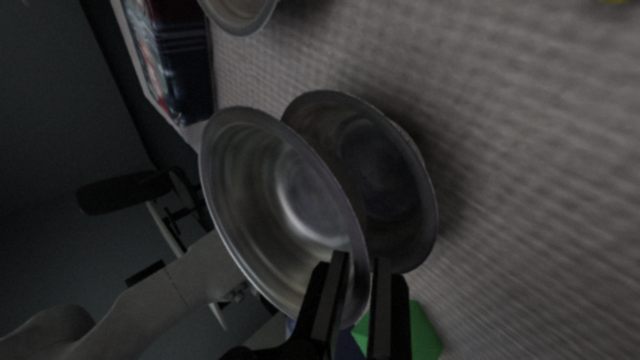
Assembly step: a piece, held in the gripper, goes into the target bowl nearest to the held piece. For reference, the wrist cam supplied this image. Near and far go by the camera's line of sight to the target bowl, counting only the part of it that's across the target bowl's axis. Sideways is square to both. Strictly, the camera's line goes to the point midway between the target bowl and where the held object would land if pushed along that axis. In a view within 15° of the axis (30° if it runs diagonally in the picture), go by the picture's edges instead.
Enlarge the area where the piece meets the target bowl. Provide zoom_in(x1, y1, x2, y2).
zoom_in(200, 10, 490, 300)
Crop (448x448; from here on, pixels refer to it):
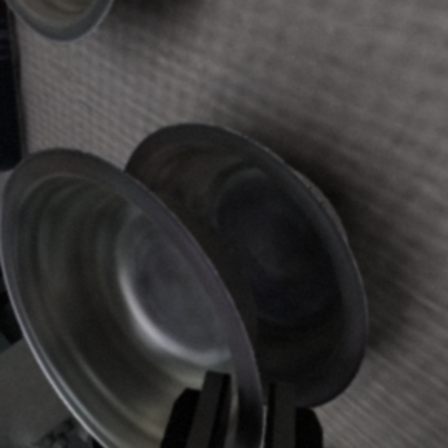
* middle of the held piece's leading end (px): (179, 286)
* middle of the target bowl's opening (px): (214, 279)
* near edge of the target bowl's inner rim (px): (310, 218)
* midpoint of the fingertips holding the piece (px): (246, 417)
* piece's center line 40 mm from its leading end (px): (110, 330)
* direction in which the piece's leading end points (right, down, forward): [0.63, -0.36, 0.69]
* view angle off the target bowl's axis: 53°
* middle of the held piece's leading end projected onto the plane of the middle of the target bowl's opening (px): (196, 275)
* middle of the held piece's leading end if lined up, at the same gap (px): (196, 291)
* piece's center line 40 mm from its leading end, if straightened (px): (105, 335)
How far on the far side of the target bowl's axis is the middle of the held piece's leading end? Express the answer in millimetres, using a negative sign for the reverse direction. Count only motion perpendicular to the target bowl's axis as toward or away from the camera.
9.3
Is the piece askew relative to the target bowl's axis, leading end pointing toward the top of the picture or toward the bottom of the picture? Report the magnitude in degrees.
down, 1°
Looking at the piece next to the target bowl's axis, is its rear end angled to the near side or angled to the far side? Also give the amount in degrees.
near side, 9°
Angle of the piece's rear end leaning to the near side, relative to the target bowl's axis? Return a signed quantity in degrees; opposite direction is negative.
9
